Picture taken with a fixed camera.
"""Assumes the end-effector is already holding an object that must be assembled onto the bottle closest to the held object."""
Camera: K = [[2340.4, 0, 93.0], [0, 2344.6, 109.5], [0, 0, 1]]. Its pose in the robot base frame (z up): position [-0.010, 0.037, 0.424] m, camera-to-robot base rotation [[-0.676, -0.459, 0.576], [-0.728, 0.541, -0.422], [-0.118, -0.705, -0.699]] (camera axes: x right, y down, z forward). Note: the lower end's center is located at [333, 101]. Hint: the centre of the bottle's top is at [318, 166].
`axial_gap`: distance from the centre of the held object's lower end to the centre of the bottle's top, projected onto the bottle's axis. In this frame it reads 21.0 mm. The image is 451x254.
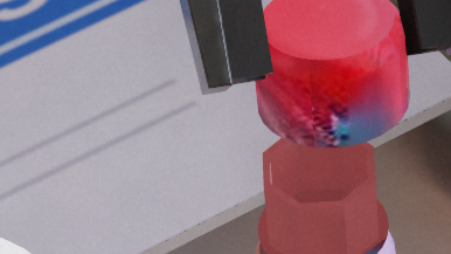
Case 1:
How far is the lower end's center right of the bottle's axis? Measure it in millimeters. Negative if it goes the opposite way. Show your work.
Lower end at [333, 101], bottle at [318, 166]
Gap along the axis ≈ 21.0 mm
Pushed straight on, it lands at [338, 177]
Its miss has a component of 18.8 px right
Scale that way ≈ 5.09 px/mm
Offset = 18.8 / 5.09 = 3.7 mm
So: 3.7

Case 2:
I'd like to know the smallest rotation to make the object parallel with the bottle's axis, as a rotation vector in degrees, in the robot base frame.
[-4, -5, 0]

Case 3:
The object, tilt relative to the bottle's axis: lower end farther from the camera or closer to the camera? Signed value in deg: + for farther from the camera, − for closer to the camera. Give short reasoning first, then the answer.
If it were straight, the object would be seen about 45° from end-on
It's seen about 52° from end-on
Its top leans 52 - 45 = 7° farther from the camera, so its lower end points closer to the camera
So: -7

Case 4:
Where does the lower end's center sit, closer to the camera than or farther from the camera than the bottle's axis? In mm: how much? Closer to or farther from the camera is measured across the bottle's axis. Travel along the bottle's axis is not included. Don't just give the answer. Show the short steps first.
Lower end at [333, 101], bottle at [318, 166]
Gap along the axis ≈ 21.0 mm
Pushed straight on, it lands at [338, 177]
Its miss has a component of 12.4 px closer to the camera
Scale that way ≈ 3.68 px/mm
Offset = 12.4 / 3.68 = 3.4 mm
So: Closer, 3.4 mm

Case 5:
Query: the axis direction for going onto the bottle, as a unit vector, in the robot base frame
[0.00, 0.00, -1.00]

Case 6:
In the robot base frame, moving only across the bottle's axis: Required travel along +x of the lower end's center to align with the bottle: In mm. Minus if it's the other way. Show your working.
Move right ≈ -3.7 mm, along [-0.70, -0.72, 0.00]
Move farther from the camera ≈ 3.4 mm, along [0.72, -0.70, 0.00]
x: -3.7 × -0.7 + 3.4 × 0.72 = 5.0 mm
So: 5.0

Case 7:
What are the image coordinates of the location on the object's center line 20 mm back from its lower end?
[326, 16]

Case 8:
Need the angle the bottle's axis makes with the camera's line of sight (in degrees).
44 deg

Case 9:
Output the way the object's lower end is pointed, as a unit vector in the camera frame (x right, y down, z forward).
[0.12, 0.78, 0.61]

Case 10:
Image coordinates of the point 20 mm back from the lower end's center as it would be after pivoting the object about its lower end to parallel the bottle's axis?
[328, 24]

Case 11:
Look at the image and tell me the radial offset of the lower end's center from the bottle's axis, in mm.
5.0 mm
